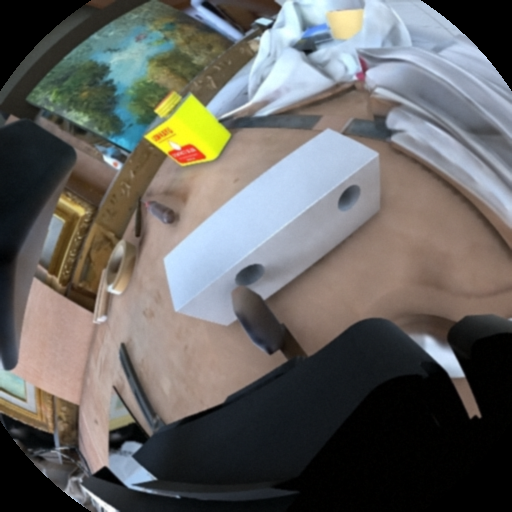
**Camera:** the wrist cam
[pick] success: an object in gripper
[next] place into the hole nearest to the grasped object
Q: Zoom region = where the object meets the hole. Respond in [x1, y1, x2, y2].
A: [170, 240, 310, 380]
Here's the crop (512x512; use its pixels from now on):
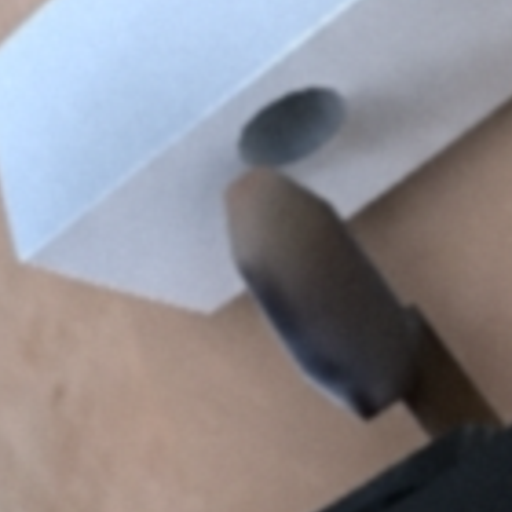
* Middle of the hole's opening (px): (293, 129)
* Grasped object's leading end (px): (246, 183)
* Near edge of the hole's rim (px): (279, 97)
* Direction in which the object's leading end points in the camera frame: [-0.56, -0.72, 0.42]
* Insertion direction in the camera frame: [-0.42, -0.68, 0.60]
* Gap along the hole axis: 3.4 mm
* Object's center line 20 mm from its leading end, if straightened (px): (299, 288)
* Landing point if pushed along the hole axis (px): (239, 166)
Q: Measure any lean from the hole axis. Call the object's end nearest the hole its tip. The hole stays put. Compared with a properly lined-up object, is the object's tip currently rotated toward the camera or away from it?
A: The tip is rotated 11° toward the camera.
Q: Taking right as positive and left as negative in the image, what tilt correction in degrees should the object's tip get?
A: 7°
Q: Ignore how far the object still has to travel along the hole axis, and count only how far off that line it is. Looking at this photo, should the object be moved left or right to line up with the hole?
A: It should be moved right.
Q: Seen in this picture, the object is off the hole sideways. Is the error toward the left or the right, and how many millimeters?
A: Toward the left, 10.4 mm
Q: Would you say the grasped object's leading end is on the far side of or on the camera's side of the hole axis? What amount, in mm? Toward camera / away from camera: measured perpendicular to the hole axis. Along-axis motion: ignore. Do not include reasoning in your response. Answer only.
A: 2.5 mm to the far side
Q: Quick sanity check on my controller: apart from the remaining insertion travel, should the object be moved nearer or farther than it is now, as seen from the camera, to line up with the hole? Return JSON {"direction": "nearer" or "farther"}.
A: {"direction": "nearer"}
